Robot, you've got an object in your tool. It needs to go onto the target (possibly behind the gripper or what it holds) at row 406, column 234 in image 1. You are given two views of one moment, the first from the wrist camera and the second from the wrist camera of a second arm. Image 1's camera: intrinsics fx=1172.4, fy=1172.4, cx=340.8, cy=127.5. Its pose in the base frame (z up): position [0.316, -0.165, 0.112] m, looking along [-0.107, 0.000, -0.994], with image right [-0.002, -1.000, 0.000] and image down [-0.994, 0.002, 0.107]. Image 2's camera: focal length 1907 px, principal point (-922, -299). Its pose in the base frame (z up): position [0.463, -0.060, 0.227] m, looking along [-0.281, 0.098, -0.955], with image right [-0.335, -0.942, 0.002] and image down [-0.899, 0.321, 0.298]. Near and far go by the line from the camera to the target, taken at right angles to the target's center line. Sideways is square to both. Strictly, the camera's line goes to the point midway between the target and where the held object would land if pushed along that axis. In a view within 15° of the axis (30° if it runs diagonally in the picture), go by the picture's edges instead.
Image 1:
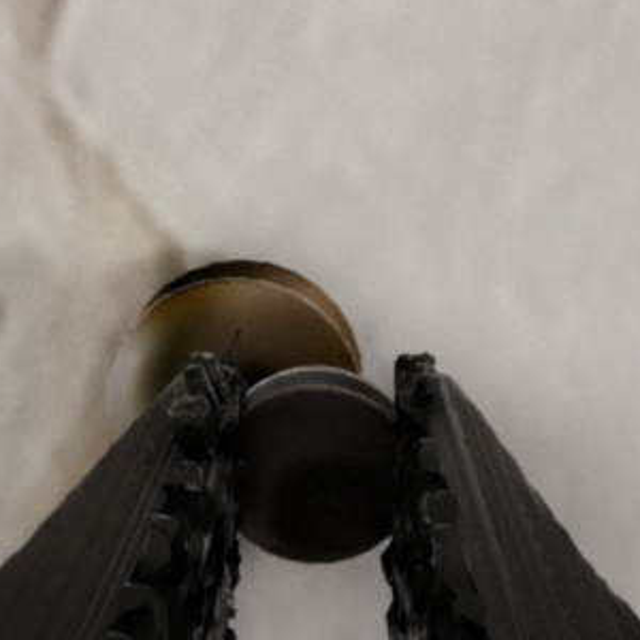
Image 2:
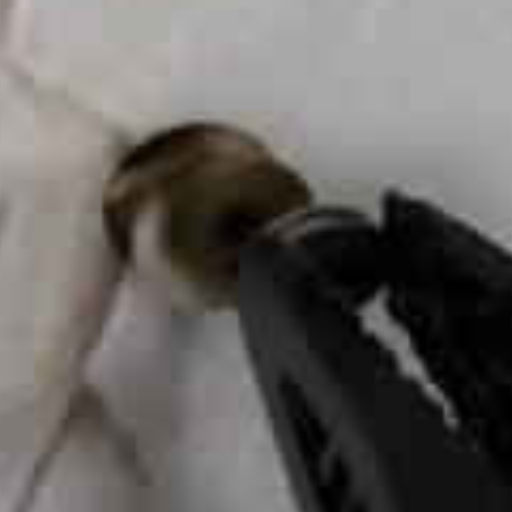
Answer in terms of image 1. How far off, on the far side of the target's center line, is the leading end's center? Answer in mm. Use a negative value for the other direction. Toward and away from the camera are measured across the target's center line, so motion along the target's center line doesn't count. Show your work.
Image 1: leading end at (316, 452), target at (234, 406)
Image 2: leading end at (308, 253), target at (226, 234)
Let g be the gap along the axis, d the offset away from image 1's camera, and s the offset to the right in image 1
s ≈ 7.8 mm
In image 1 it looks 2.0 mm out along the axis: 0.34 g + 0.93 d - 0.1 s = 2.0
In image 2 it looks 7.2 mm out along the axis: 0.69 g + 0.58 d + 0.43 s = 7.2
Solving: g = 4.4 mm, d = 1.4 mm
So: 1.4

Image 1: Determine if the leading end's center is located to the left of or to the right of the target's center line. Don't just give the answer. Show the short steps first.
Leading end at (316, 452), target at (234, 406)
Gap along the axis ≈ 4.5 mm
Pushed straight on, it lands at (317, 433)
Its miss has a component of 85.9 px right
Scale that way ≈ 10.98 px/mm
Offset = 85.9 / 10.98 = 7.8 mm
So: right

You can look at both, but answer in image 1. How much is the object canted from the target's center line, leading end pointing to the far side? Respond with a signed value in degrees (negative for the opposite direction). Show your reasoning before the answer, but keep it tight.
If it were straight, the object would be seen about 22° from end-on
It's seen about 32° from end-on
Its rear end leans 32 - 22 = 10° to the far side, so its leading end points to the near side
So: -10
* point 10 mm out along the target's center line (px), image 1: (223, 448)
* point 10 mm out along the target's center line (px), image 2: (272, 279)
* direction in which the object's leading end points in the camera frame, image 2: [-0.05, -0.45, 0.89]
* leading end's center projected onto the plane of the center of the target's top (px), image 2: (287, 233)
